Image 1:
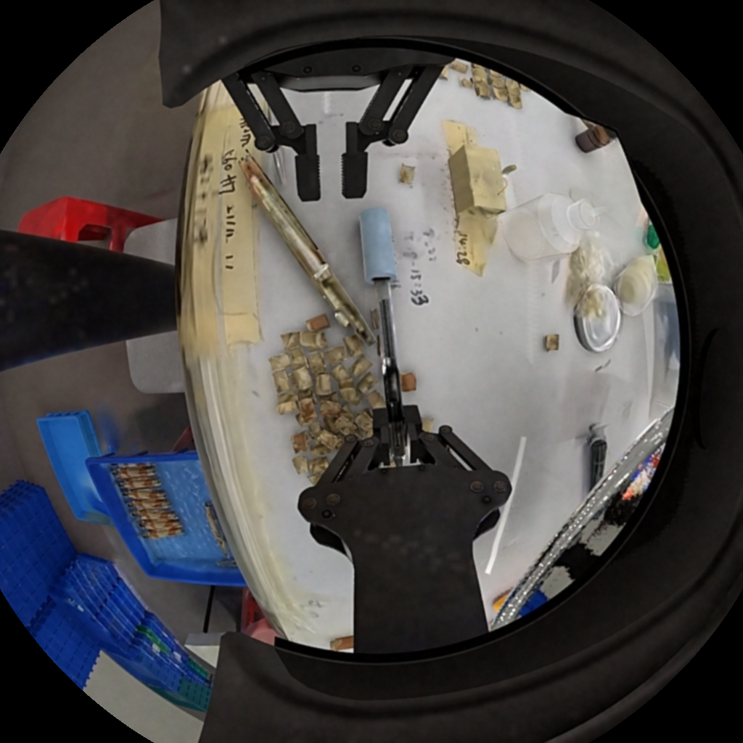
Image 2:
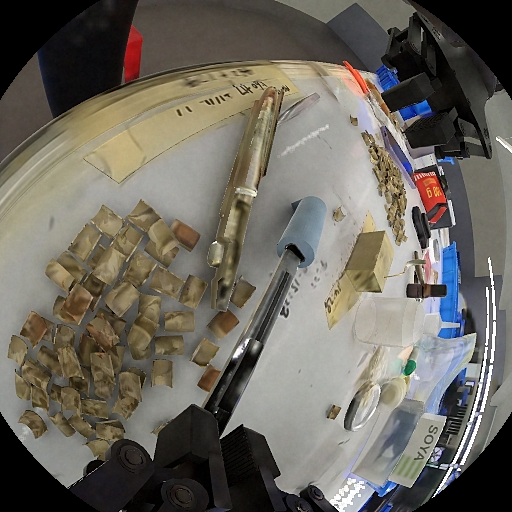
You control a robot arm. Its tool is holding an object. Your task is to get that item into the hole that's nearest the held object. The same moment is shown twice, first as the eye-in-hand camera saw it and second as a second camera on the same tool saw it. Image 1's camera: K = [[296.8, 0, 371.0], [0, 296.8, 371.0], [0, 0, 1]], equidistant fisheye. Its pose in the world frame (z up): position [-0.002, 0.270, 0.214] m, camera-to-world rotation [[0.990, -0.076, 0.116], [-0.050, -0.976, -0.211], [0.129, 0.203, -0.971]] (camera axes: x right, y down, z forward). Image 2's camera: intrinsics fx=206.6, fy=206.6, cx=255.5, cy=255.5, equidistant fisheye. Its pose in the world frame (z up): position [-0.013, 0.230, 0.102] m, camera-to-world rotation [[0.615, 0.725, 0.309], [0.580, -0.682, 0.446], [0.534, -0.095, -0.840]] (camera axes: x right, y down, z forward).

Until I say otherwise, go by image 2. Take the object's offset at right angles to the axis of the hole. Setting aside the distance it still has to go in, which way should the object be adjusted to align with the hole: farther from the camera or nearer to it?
Nearer
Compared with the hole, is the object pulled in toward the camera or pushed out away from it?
Pushed out
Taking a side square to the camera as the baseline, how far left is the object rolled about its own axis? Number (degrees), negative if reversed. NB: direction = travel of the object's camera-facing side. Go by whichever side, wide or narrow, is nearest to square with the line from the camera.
-26
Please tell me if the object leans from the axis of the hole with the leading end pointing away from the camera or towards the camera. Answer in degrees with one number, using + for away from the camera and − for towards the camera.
-1
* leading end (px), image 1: [381, 281]
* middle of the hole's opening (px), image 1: [381, 279]
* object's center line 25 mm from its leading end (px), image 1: [385, 318]
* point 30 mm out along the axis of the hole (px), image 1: [385, 324]
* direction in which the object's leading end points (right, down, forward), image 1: [-0.09, -0.99, 0.08]
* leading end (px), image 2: [292, 256]
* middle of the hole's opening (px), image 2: [295, 253]
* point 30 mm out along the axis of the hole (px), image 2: [275, 298]
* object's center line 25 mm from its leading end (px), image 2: [275, 293]
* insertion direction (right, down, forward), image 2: [0.39, -0.62, 0.68]
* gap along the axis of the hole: 1.0 mm
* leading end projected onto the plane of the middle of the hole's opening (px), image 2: [292, 255]
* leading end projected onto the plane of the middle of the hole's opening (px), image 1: [381, 280]
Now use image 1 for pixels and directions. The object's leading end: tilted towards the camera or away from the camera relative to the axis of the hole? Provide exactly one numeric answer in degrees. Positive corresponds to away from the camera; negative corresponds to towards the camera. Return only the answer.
-1
